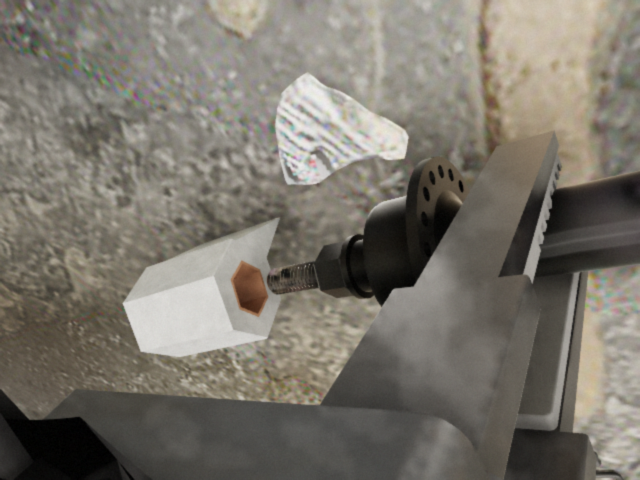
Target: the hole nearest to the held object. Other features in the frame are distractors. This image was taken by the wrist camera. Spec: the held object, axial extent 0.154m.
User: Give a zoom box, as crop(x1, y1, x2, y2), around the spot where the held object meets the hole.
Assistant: crop(180, 190, 420, 430)
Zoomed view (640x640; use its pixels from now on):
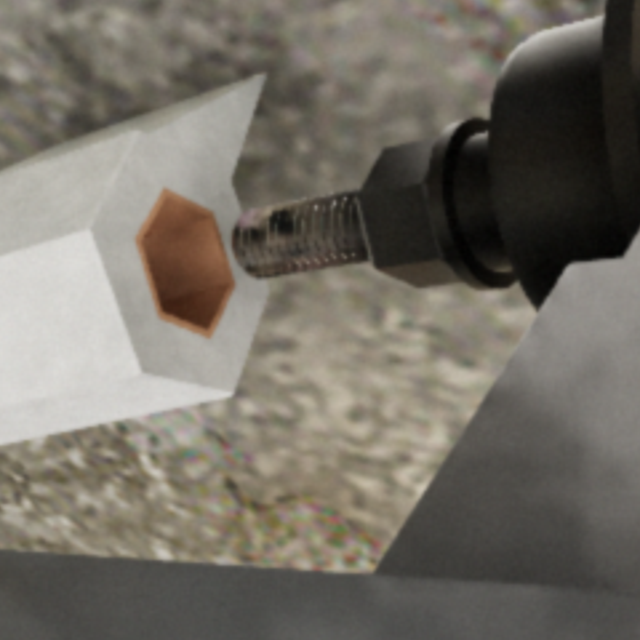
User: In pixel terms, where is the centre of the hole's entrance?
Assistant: (187, 263)
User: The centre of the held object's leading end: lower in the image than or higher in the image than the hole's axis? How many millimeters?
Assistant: 0.1 mm higher
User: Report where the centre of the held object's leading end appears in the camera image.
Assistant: (250, 244)
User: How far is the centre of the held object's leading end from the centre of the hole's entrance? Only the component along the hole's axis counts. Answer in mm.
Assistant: 6.4 mm
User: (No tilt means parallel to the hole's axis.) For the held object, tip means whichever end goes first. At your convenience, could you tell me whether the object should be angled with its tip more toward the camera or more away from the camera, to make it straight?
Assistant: Toward
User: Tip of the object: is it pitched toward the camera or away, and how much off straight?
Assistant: Away, 7.0°
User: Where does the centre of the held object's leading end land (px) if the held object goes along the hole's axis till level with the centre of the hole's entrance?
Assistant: (203, 257)
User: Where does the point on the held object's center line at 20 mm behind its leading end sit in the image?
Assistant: (402, 218)
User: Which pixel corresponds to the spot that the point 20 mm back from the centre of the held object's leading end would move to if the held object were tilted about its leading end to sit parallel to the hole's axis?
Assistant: (410, 200)
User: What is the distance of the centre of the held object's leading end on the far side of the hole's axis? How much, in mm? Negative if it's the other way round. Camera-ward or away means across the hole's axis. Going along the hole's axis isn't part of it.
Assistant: 3.1
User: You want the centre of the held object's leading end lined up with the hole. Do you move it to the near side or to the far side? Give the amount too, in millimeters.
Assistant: 3.1 mm to the near side
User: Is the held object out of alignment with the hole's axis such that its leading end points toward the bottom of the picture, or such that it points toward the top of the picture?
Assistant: Up
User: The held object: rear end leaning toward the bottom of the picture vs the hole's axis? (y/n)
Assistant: Yes
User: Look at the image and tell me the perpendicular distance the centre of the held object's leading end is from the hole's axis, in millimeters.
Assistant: 3.1
